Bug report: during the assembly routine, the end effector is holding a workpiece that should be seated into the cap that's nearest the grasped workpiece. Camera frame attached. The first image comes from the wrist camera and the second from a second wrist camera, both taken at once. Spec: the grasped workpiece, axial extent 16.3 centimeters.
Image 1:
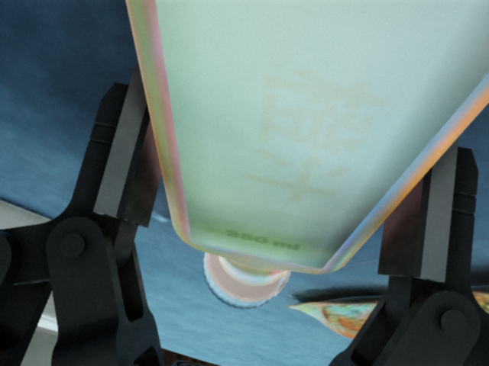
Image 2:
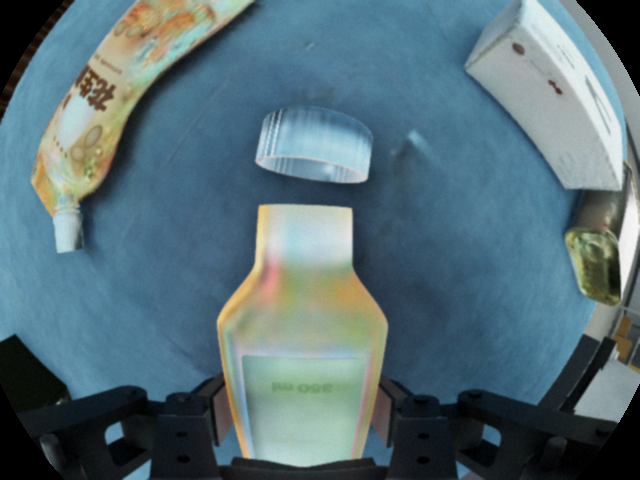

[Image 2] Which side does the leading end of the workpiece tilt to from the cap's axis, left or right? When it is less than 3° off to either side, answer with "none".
left

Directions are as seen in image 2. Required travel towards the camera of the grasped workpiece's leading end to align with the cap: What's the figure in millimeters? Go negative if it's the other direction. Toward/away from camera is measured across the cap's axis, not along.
-0.1

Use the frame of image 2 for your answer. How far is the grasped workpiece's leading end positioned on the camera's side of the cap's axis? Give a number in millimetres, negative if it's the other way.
0.1

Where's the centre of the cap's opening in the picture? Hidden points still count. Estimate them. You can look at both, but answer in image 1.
[249, 257]

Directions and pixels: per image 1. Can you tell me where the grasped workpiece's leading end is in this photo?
[255, 248]

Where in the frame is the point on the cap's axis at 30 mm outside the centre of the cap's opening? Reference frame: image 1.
[264, 233]

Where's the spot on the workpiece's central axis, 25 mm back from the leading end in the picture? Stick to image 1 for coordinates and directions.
[261, 224]

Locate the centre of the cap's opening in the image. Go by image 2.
[311, 171]

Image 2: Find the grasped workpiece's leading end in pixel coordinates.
[305, 207]

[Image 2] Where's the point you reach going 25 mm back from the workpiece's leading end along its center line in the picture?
[303, 275]

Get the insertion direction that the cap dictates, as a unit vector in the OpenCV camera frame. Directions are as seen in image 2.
[0.16, -0.98, -0.09]

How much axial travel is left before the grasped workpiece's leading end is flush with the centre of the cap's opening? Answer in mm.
13.2 mm

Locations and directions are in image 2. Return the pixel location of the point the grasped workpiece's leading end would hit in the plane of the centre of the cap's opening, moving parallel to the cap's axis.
[311, 171]

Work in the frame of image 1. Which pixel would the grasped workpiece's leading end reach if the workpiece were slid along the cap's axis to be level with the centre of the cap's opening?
[249, 257]

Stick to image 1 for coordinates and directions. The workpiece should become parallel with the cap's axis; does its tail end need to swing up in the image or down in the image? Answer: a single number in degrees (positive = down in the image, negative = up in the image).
1

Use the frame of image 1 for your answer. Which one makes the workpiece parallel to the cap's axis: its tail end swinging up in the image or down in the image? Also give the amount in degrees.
1° down
